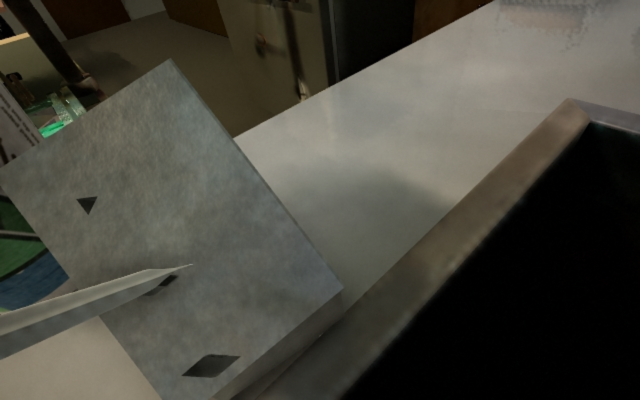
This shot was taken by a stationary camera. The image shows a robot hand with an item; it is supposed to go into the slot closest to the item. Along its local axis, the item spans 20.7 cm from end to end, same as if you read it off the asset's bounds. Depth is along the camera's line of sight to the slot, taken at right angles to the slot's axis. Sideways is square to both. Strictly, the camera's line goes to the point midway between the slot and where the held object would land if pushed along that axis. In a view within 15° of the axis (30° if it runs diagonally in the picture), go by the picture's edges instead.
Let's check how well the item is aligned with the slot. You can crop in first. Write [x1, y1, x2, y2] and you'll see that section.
[0, 90, 310, 400]
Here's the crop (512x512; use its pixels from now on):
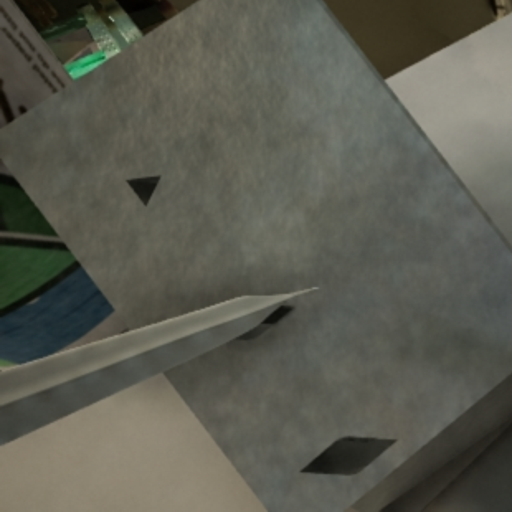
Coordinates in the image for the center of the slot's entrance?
[246, 321]
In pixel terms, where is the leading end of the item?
[272, 301]
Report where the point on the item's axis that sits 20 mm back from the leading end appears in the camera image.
[182, 335]
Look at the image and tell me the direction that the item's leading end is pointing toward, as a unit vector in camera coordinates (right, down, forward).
[-0.07, 0.08, 0.99]
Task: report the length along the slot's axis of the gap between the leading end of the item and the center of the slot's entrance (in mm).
5.8
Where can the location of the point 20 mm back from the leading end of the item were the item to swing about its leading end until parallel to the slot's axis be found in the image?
[185, 335]
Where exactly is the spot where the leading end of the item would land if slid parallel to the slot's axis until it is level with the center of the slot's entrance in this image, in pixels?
[289, 295]
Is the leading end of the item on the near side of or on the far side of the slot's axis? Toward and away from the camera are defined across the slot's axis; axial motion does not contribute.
near side
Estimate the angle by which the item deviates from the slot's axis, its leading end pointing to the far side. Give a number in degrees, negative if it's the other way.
-1
